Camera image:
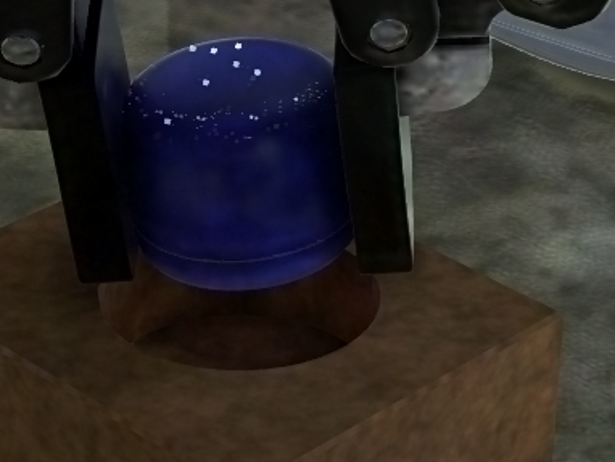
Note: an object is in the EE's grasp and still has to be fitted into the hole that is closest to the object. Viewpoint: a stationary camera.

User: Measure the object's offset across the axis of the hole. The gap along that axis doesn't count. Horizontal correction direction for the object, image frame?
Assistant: left
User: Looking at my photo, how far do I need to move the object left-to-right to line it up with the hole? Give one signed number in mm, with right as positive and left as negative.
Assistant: -1.3 mm
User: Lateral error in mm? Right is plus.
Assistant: 1.3 mm
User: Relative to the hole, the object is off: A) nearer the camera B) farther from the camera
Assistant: B
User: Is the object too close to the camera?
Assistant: No.
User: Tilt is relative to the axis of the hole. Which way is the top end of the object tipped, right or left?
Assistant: It's tipped left.
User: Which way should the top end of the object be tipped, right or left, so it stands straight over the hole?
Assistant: It should be tipped right.
